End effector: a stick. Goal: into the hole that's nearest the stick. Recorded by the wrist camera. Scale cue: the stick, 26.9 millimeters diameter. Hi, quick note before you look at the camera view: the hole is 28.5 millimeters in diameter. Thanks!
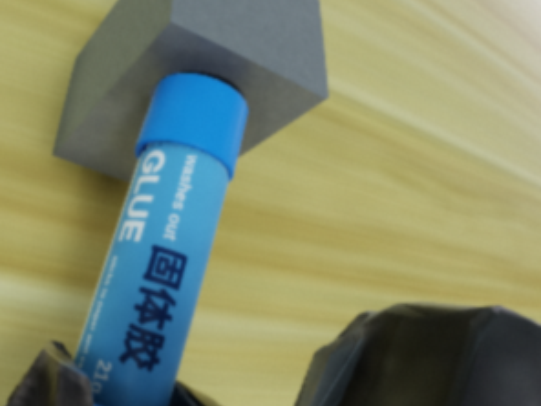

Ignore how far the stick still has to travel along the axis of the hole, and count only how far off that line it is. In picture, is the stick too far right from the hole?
Yes
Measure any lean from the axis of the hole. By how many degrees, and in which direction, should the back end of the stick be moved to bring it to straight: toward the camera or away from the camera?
4.2°, toward the camera
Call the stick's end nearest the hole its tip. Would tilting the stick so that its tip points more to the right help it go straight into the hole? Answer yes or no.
no
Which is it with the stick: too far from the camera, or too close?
Too close to the camera, 8.4 mm.
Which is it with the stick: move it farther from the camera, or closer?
Move it farther from the camera, 8.4 mm.
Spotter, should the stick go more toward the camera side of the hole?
No
